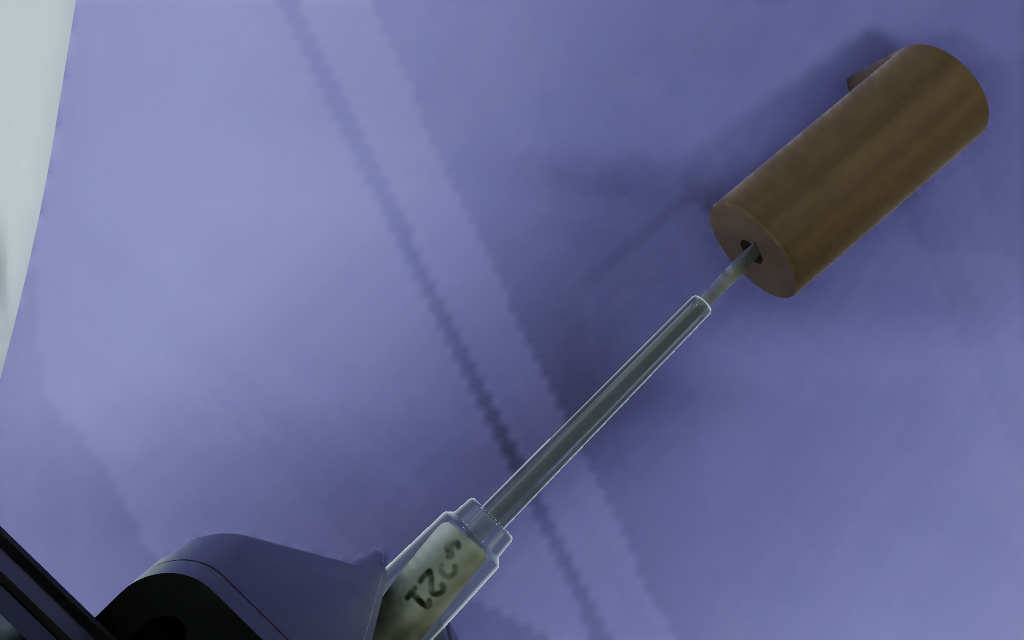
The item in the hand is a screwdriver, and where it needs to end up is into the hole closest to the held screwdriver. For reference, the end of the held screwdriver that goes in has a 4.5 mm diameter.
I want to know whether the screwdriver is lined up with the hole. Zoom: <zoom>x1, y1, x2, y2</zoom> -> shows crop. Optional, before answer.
<zoom>620, 150, 860, 390</zoom>
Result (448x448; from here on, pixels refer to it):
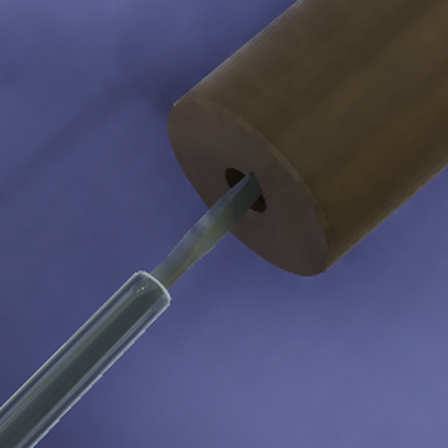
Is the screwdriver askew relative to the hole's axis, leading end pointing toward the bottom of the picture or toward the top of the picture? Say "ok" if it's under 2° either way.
up
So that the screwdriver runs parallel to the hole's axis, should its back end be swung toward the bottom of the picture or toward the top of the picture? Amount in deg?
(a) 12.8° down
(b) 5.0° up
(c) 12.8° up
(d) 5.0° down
b
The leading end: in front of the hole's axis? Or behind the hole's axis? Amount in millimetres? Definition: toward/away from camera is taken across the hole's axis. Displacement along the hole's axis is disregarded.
in front, 11.2 mm
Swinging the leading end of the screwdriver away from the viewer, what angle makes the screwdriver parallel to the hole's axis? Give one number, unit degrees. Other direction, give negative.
-0.1
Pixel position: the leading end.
(256, 182)
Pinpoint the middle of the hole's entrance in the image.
(245, 190)
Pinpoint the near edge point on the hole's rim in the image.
(253, 183)
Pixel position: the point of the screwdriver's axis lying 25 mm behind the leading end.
(77, 365)
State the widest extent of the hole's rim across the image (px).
57 px
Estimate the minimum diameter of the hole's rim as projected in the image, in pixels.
22 px
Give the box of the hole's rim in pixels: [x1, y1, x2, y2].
[225, 167, 266, 212]
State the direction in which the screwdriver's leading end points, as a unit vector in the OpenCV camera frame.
[0.71, -0.69, 0.16]
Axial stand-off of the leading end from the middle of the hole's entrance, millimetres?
3.1 mm
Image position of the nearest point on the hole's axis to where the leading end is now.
(223, 209)
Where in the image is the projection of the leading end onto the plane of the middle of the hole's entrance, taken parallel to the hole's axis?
(280, 162)
